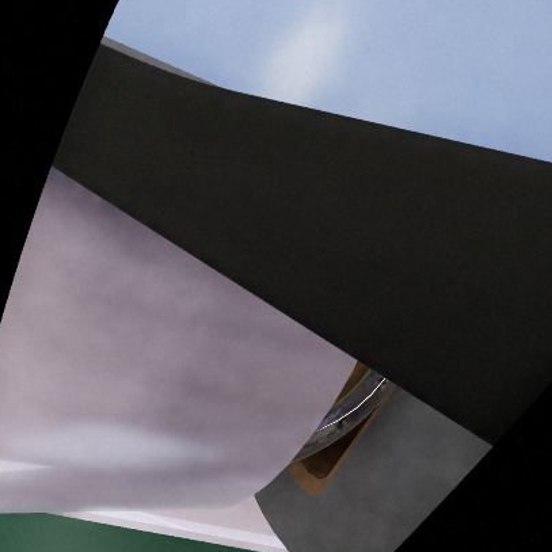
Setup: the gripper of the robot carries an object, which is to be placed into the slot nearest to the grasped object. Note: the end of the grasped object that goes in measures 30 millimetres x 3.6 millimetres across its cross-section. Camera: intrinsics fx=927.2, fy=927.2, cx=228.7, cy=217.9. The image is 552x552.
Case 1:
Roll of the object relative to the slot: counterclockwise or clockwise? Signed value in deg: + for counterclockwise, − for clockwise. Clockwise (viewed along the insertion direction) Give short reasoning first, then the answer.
Across its leading end, its midline runs from (365,414) to (421,334)
Matched to the slot, that would run from (364,413) to (422,336)
So it's rolled about 2° counterclockwise
Final answer: 2

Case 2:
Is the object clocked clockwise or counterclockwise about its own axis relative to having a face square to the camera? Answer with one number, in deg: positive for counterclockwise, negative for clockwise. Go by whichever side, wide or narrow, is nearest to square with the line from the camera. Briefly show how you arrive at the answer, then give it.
Across its leading end, its midline runs from (365,414) to (421,334)
Square to the camera, that would run from (387,427) to (398,324)
So it's rolled about 33° clockwise
Final answer: -33

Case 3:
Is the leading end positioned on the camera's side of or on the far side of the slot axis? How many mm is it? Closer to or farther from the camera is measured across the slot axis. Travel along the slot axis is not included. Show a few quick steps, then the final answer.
Leading end at (393,375), slot at (371,370)
Gap along the axis ≈ 0.6 mm
Pushed straight in, it lands at (396,375)
Its miss has a component of 24.9 px towards the camera
Scale that way ≈ 6.13 px/mm
Offset = 24.9 / 6.13 = 4.1 mm
Final answer: camera's side, 4.1 mm

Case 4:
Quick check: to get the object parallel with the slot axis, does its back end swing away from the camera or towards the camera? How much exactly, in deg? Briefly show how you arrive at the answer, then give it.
If it were straight, the object would be seen about 40° from end-on
It's seen about 36° from end-on
Its back end leans 40 - 36 = 4° towards the camera, so its leading end points away from the camera
Final answer: away, 4°
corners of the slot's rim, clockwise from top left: (426,246), (465,284), (319,488), (290,445)
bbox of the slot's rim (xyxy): [290, 246, 465, 488]
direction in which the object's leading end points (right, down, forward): [0.71, 0.20, 0.68]
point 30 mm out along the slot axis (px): (187,345)
